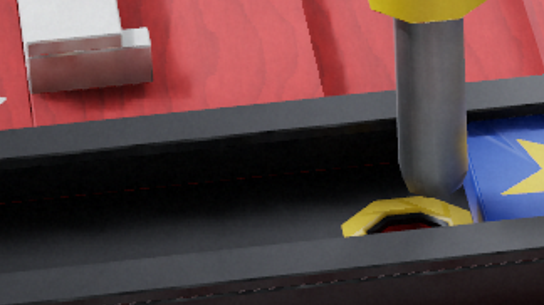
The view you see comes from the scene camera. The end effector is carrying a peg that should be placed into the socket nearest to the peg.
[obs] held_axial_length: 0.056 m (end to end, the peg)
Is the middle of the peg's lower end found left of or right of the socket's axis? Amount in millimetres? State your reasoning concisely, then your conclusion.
Bottom at x=434, y=185, socket at x=409, y=233
Gap along the axis ≈ 9.7 mm
Pushed straight in, it lands at x=436, y=243
Its miss has a component of 26.3 px right
Scale that way ≈ 7.27 px/mm
Offset = 26.3 / 7.27 = 3.6 mm
Final answer: 3.6 mm right

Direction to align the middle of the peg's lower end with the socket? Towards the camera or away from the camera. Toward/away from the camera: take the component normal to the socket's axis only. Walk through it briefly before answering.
Bottom at x=434, y=185, socket at x=409, y=233
Gap along the axis ≈ 9.7 mm
Pushed straight in, it lands at x=436, y=243
Its miss has a component of 11.9 px towards the camera
Scale that way ≈ 4.01 px/mm
Offset = 11.9 / 4.01 = 3.0 mm
Final answer: Away

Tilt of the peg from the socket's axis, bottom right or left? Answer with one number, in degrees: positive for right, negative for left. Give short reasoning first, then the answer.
Bottom at x=434, y=185
20 mm back along its center line: x=429, y=58
If it were straight, that would be at x=429, y=59
The difference has a component of 0.4 px right
At about 7.47 px/mm, that's 0.4 / 7.47 = 0.1 mm
Its tail end leans asin(0.1 / 20) = 0° that way
Final answer: 0

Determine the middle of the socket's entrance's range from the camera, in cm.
61.4 cm

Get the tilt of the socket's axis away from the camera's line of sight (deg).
57

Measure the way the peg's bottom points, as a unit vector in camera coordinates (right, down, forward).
[0.01, 0.86, 0.51]

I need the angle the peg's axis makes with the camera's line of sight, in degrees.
58
